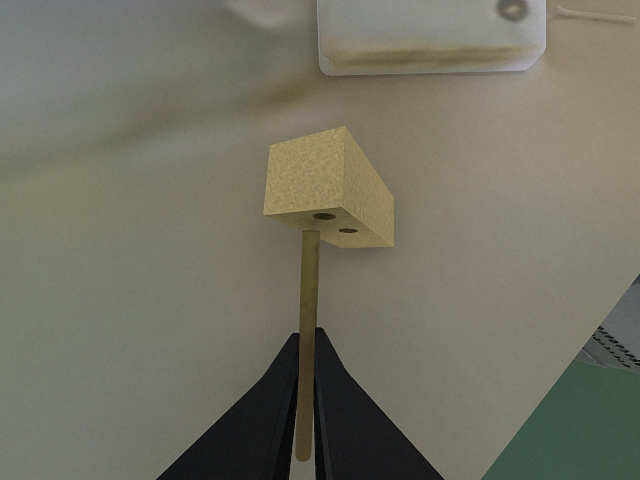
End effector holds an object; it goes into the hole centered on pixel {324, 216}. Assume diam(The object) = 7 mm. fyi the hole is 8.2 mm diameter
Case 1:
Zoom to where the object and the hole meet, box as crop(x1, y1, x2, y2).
crop(260, 190, 370, 300)
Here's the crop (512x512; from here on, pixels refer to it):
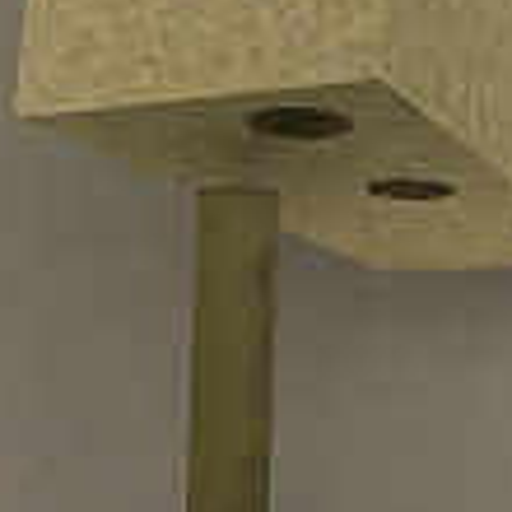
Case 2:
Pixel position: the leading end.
[239, 190]
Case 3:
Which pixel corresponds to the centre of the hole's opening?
[299, 123]
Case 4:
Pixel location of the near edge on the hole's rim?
[301, 108]
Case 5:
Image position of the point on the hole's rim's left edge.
[244, 120]
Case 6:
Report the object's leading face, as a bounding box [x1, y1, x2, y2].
[196, 185, 282, 195]
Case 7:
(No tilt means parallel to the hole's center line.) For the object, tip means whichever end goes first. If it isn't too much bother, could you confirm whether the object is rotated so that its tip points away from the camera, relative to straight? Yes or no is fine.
No
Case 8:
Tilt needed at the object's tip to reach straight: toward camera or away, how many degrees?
Away, 19°
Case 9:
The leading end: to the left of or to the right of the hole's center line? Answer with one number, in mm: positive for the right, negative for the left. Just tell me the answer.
-4.4
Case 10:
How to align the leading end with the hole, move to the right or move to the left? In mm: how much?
right, 4.4 mm
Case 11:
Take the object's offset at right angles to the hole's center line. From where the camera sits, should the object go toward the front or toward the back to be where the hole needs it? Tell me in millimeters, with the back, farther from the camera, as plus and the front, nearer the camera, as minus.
-8.7 mm
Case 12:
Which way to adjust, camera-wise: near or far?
Near.
